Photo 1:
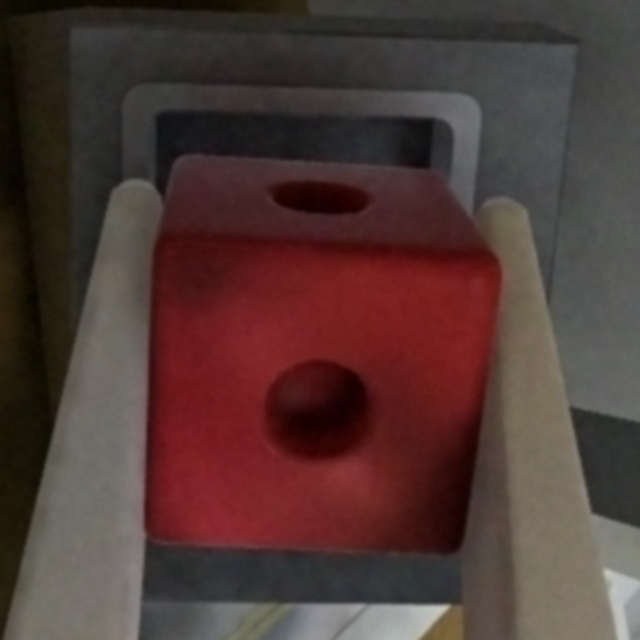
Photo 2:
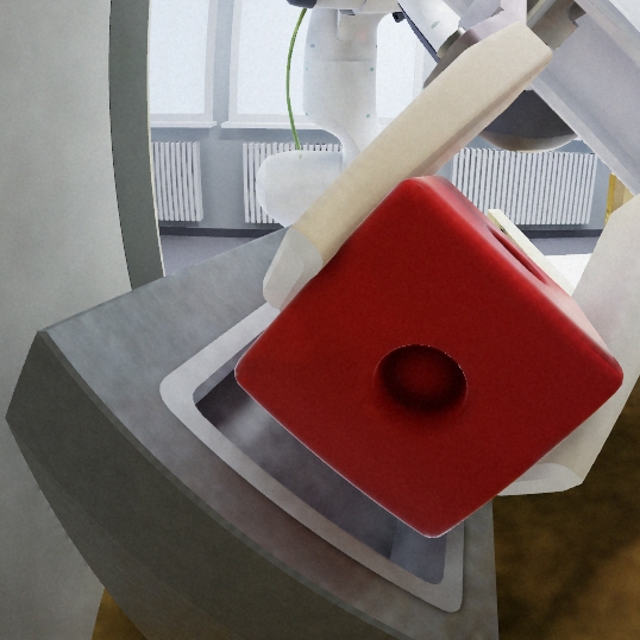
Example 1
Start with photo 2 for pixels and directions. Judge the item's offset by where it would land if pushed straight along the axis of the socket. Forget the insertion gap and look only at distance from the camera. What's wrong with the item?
Too far from the camera.
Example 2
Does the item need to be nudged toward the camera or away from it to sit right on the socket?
Toward it
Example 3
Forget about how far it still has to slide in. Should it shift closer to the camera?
Yes
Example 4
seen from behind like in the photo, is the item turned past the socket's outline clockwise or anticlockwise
clockwise
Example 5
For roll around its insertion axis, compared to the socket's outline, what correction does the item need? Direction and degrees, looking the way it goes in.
Counterclockwise 2°
